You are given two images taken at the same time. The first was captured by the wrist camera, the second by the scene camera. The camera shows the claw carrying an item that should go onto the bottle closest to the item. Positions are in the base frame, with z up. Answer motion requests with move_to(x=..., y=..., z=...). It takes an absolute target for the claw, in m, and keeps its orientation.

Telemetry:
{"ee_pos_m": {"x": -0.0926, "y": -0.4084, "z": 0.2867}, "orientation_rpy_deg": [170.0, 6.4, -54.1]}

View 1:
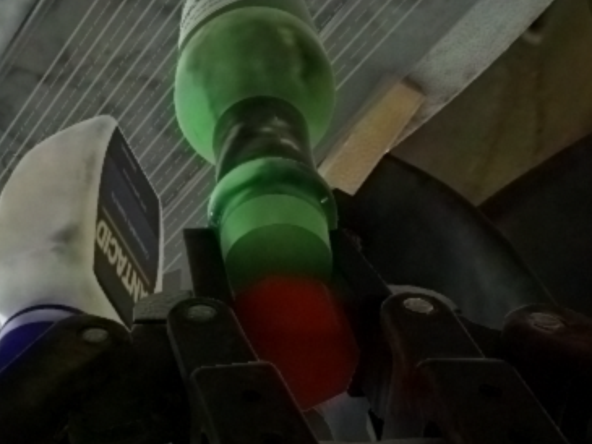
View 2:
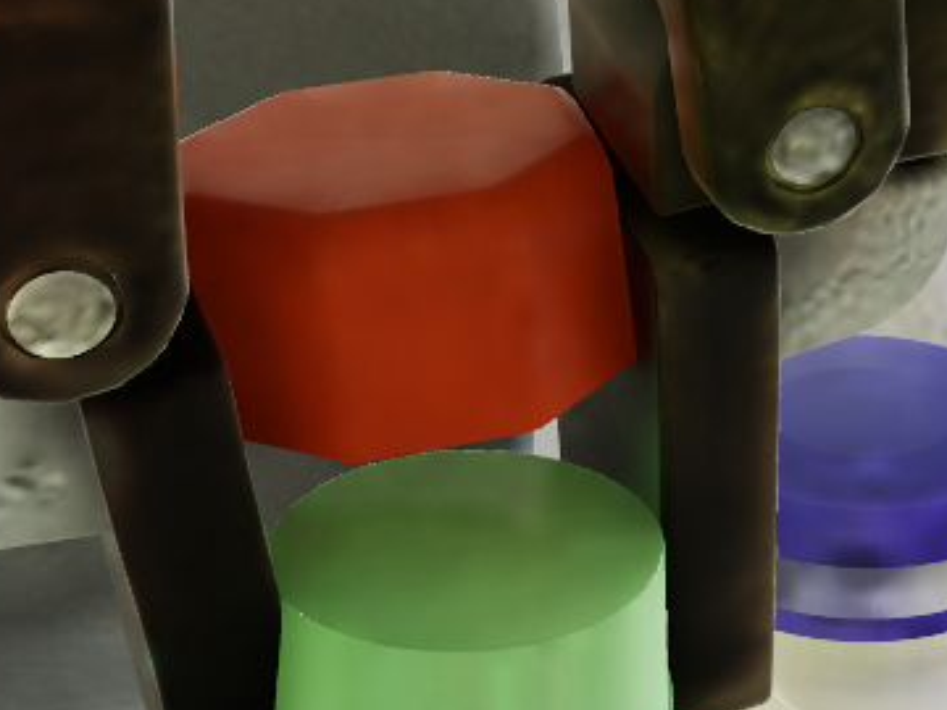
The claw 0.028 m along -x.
move_to(x=-0.1206, y=-0.4084, z=0.2867)
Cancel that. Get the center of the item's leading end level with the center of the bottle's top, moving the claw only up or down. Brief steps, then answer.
Now at {"x": -0.0926, "y": -0.4084, "z": 0.2867}
Move by {"x": 0.0000, "y": 0.0000, "z": -0.0081}
x: -0.0926 + 0.0000 = -0.0926
y: -0.4084 + 0.0000 = -0.4084
z: 0.2867 - 0.0081 = 0.2786
=> move_to(x=-0.0926, y=-0.4084, z=0.2786)
